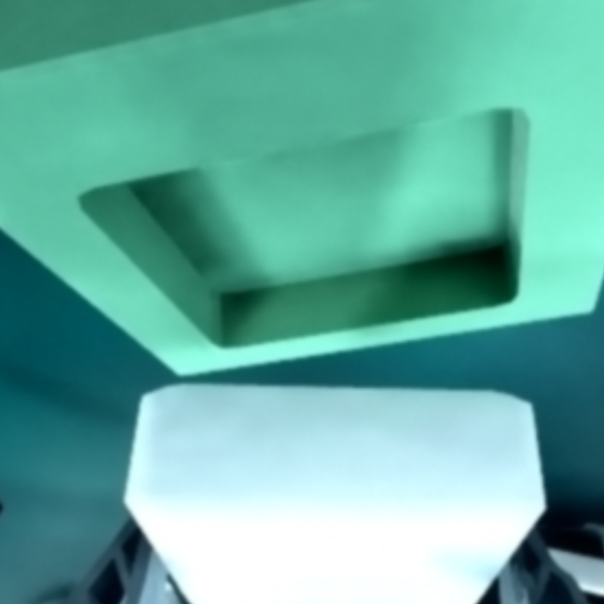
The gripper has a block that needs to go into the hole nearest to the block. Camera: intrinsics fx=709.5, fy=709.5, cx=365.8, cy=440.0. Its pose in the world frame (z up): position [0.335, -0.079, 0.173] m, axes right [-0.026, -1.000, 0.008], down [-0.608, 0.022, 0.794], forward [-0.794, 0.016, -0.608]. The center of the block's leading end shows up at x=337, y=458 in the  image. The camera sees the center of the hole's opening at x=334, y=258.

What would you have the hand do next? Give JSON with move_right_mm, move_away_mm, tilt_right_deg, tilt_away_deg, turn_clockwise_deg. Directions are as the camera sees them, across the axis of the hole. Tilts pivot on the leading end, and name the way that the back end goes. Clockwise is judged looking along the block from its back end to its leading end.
{"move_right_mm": 2.4, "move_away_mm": -18.9, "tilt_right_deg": 5, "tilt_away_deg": 12, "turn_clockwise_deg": -14}
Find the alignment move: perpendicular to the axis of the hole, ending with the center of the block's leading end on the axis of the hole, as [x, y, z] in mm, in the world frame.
[17.6, -3.0, 6.7]
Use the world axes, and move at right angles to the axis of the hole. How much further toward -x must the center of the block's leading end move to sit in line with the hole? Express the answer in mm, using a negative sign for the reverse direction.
-17.6
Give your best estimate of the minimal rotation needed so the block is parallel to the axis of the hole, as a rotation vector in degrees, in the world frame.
[5, -12, 1]
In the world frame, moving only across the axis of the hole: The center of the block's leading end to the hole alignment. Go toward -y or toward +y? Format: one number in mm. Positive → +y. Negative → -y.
-3.0
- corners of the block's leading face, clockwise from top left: x=148, y=378, x=526, y=387, x=466, y=513, x=200, y=509
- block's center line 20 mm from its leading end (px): x=335, y=567
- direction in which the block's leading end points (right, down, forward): [-0.01, -0.88, 0.47]
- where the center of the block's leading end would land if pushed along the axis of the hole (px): x=325, y=312
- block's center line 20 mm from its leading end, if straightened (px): x=346, y=572
